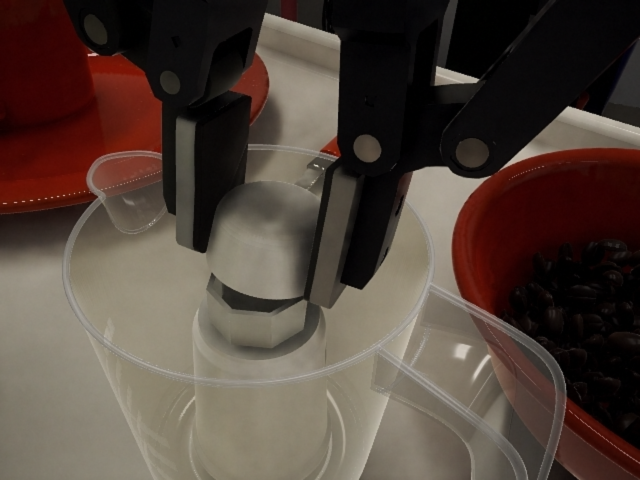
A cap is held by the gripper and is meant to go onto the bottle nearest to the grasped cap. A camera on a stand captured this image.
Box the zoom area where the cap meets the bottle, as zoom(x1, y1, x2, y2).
zoom(170, 180, 360, 370)
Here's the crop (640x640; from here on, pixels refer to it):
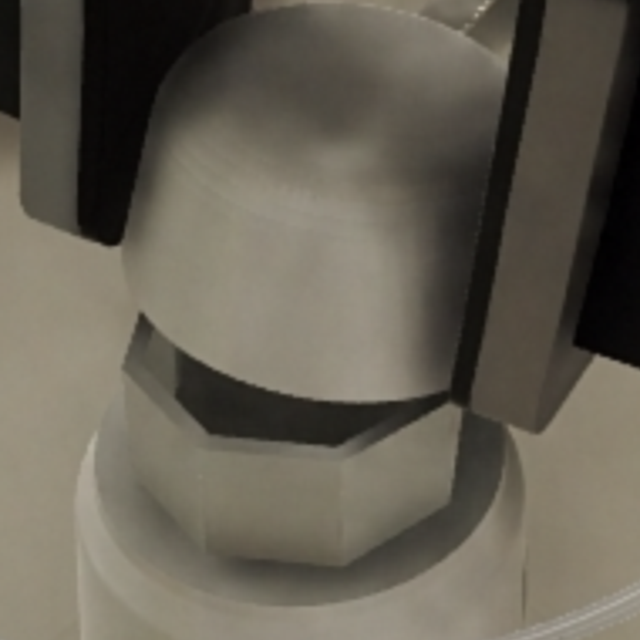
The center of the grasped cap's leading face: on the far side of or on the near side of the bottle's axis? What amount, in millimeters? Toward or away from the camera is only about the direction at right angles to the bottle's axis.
far side, 5 mm
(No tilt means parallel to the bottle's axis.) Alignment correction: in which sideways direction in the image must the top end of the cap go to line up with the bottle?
Left
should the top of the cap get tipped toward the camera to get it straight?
yes
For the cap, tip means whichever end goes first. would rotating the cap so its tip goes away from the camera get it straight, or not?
yes
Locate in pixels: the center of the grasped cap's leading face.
(335, 260)
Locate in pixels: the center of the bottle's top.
(298, 335)
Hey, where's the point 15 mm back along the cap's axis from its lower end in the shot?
(358, 96)
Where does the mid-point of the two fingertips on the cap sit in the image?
(325, 271)
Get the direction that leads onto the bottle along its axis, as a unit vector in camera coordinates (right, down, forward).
[-0.05, 0.77, 0.63]
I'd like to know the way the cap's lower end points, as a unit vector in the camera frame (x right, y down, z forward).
[-0.16, 0.80, 0.57]
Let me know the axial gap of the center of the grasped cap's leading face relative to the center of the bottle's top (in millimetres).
3 mm
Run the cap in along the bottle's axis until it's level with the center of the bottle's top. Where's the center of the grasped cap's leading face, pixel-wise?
(335, 286)
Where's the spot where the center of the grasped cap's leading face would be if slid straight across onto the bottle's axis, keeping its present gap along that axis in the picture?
(297, 309)
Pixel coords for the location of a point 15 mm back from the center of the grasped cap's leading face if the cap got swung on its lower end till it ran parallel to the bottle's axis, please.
(333, 102)
